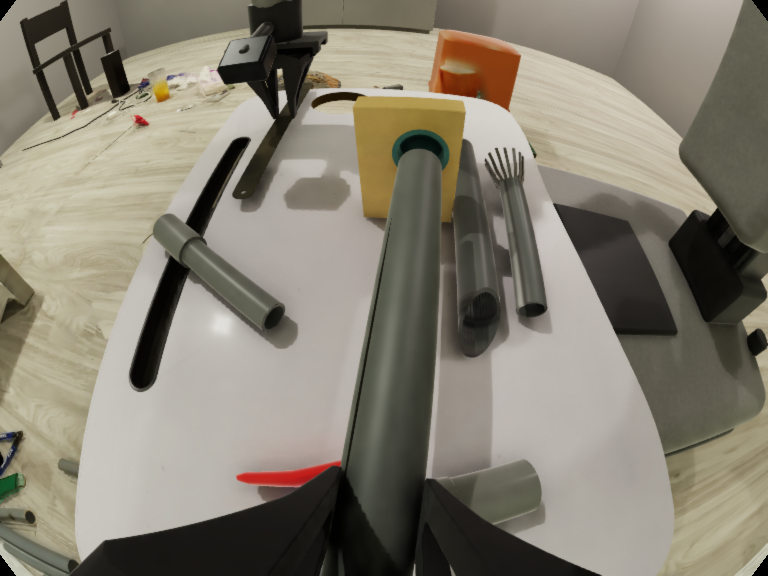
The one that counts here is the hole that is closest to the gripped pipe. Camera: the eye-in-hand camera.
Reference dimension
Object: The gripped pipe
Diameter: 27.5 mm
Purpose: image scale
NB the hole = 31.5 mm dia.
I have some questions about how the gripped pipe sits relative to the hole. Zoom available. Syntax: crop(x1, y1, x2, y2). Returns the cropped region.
crop(330, 110, 510, 290)
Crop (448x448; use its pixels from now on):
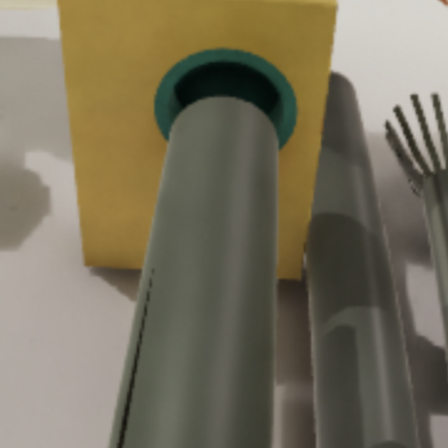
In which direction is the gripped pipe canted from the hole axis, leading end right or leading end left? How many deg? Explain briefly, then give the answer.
Leading end at (223, 142)
50 mm back along its center line: (210, 267)
If it were straight, that would be at (214, 271)
The difference has a component of 3.8 px left
At about 4.81 px/mm, that's 3.8 / 4.81 = 0.8 mm
Its rear end leans asin(0.8 / 50) = 1° that way, so its leading end points right
So: right, 1 degree
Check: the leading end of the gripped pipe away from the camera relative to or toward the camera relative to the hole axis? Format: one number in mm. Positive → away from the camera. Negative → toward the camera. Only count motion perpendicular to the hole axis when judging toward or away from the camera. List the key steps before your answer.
Leading end at (223, 142), hole at (225, 111)
Gap along the axis ≈ 18.7 mm
Pushed straight in, it lands at (225, 106)
Its miss has a component of 4.9 px toward the camera
Scale that way ≈ 3.08 px/mm
Offset = 4.9 / 3.08 = 1.6 mm
So: -1.6
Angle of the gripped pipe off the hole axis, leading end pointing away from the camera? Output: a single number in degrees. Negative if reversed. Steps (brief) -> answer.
Leading end at (223, 142)
50 mm back along its center line: (210, 267)
If it were straight, that would be at (214, 271)
The difference has a component of 4.0 px toward the camera
At about 3.56 px/mm, that's 4.0 / 3.56 = 1.1 mm
Its rear end leans asin(1.1 / 50) = 1° that way, so its leading end points away from the camera
So: 1
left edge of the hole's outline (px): (167, 107)
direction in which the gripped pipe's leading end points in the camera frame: [0.13, -0.79, 0.59]
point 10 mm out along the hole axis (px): (224, 130)
